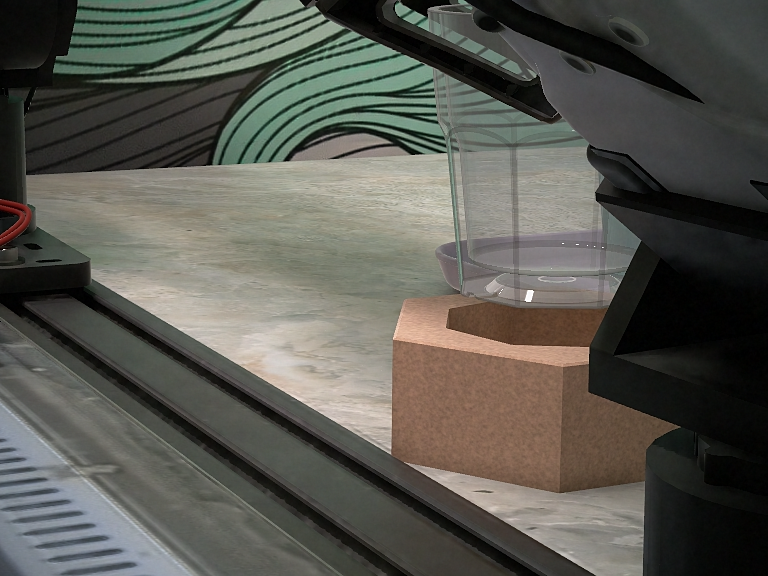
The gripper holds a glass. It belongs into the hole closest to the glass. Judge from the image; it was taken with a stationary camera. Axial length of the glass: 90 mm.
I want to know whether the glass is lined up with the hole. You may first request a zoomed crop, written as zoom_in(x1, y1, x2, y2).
zoom_in(358, 10, 768, 420)
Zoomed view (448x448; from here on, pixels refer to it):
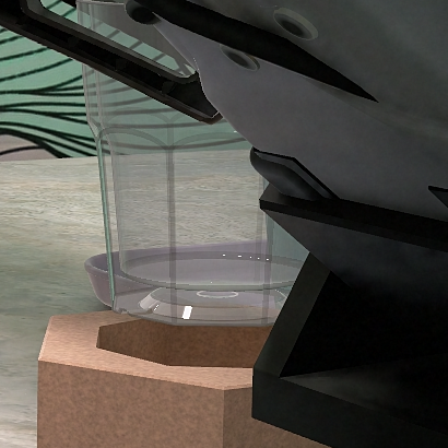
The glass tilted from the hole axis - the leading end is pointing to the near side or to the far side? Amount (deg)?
0.1 degrees to the far side
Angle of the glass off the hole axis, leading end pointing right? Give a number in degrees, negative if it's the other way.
+0.7
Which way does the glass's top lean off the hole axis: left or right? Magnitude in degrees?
0.7 degrees left
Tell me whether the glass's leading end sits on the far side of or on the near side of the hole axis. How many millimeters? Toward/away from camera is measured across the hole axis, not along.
33.6 mm to the far side
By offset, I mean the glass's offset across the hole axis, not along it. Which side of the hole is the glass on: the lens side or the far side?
the far side
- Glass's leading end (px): (217, 306)
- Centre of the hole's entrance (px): (219, 339)
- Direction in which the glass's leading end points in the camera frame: [0.00, 0.98, 0.20]
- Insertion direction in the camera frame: [-0.01, 0.98, 0.20]
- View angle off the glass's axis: 78.5 degrees
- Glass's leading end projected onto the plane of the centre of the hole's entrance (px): (216, 315)
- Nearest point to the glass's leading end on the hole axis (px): (220, 330)
